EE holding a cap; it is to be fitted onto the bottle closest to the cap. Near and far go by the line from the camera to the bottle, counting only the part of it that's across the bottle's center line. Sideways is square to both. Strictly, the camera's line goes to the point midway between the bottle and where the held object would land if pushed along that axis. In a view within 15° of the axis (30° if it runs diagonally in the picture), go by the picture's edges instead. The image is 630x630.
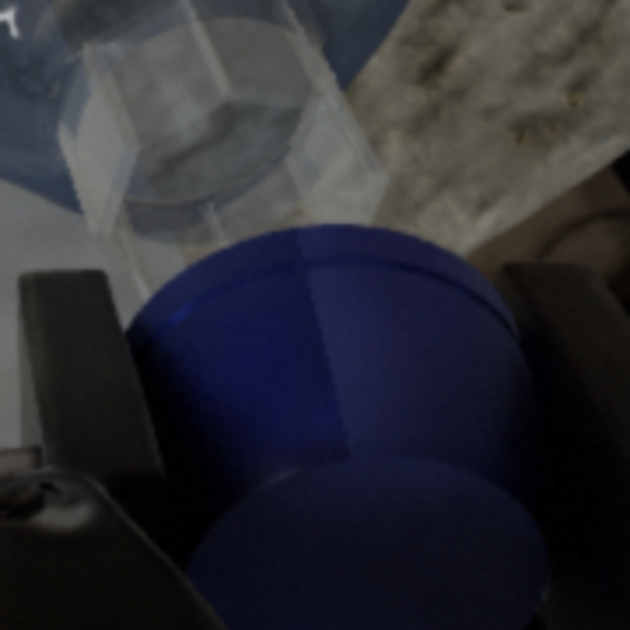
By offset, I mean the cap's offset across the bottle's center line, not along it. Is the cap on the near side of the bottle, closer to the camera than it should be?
Yes
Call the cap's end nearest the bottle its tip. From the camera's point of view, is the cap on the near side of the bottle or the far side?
The near side.
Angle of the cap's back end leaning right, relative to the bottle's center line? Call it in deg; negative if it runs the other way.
-7
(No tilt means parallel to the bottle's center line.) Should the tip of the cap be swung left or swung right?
It should be swung left.
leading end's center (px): (310, 376)
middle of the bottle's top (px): (242, 209)
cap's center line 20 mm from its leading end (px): (358, 571)
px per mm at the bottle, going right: 11.6
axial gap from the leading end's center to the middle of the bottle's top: 23.3 mm
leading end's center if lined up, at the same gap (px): (319, 384)
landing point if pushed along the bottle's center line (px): (234, 202)
